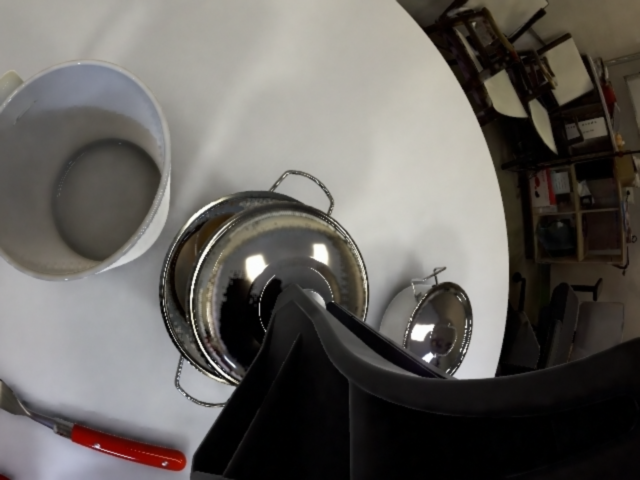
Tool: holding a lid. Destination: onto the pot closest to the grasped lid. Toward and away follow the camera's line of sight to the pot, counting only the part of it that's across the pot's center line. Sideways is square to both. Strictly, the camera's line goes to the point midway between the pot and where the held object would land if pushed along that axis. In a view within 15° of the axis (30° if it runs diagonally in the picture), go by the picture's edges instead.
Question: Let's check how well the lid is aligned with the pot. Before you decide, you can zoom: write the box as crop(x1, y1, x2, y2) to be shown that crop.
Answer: crop(70, 50, 440, 420)
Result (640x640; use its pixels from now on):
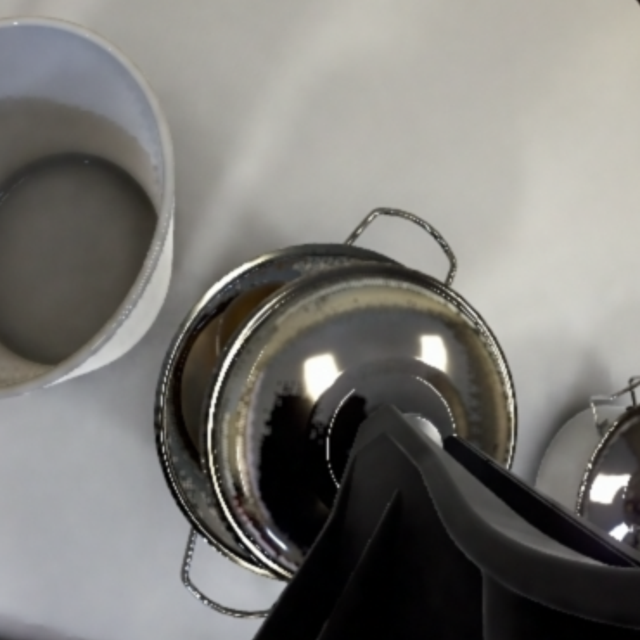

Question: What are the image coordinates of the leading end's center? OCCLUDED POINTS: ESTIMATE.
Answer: [376, 437]

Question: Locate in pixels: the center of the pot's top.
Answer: [334, 421]

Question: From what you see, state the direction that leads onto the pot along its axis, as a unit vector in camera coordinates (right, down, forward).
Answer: [-0.48, 0.02, 0.88]

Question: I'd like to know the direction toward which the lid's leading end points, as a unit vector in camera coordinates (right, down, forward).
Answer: [-0.48, 0.02, 0.88]

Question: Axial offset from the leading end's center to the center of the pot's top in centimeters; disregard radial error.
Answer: 0.3 cm

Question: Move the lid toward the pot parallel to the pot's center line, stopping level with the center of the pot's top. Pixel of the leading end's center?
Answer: [372, 435]

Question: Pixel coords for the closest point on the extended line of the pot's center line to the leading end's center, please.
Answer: [337, 422]

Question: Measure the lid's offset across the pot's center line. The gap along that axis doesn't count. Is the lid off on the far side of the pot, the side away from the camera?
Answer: Yes

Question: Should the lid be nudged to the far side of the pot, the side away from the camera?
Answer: No
